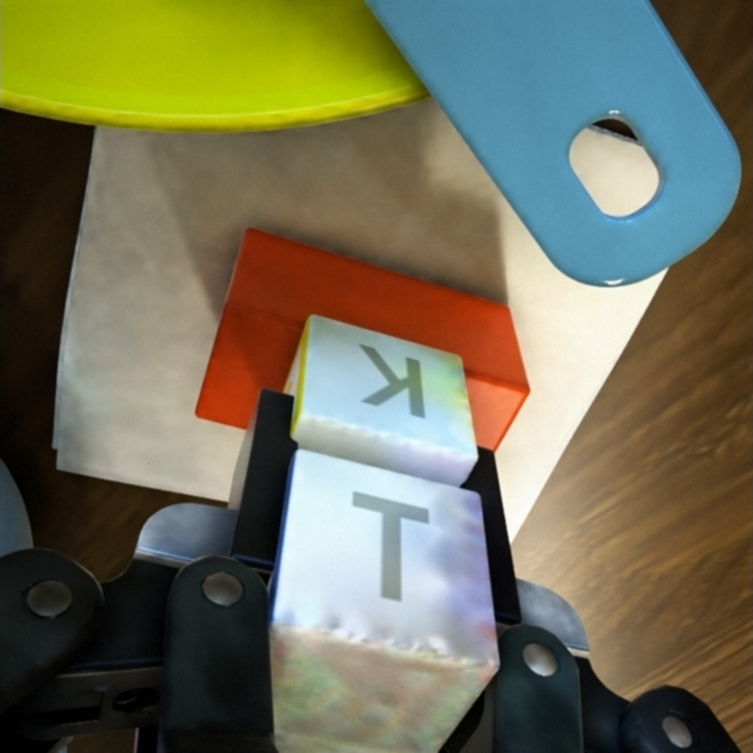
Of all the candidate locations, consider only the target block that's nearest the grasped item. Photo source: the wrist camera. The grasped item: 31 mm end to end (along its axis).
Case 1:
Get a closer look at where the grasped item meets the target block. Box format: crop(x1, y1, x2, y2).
crop(180, 283, 650, 753)
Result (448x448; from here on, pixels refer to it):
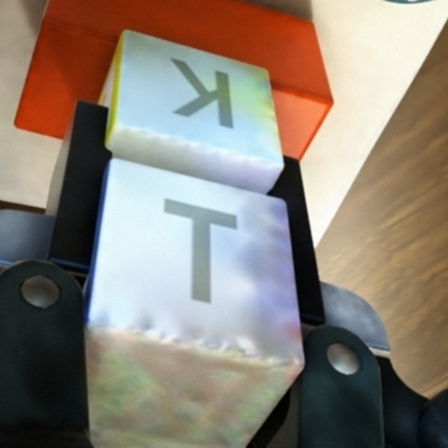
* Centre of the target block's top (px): [174, 206]
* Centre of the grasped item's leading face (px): [172, 236]
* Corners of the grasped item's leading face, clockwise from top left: [110, 152], [288, 197], [224, 308], [65, 272]
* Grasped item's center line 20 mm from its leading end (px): [168, 338]
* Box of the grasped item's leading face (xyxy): [65, 152, 288, 308]
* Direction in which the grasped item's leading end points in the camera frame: [0.01, -0.60, 0.80]
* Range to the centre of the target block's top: 13.6 cm
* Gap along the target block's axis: 4.9 mm
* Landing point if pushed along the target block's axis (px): [172, 215]
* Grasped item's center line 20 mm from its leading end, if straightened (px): [170, 338]
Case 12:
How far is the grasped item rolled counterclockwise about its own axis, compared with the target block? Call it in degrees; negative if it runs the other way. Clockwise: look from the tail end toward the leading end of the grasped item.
0
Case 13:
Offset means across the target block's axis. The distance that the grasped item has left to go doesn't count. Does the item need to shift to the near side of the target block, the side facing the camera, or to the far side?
near
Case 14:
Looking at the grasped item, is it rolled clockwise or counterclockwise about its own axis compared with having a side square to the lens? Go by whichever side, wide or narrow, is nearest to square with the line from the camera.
Clockwise
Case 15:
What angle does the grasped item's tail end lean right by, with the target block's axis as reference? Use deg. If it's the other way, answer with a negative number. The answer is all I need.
-1
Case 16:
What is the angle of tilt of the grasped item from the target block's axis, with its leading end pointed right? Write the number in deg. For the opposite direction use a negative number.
1
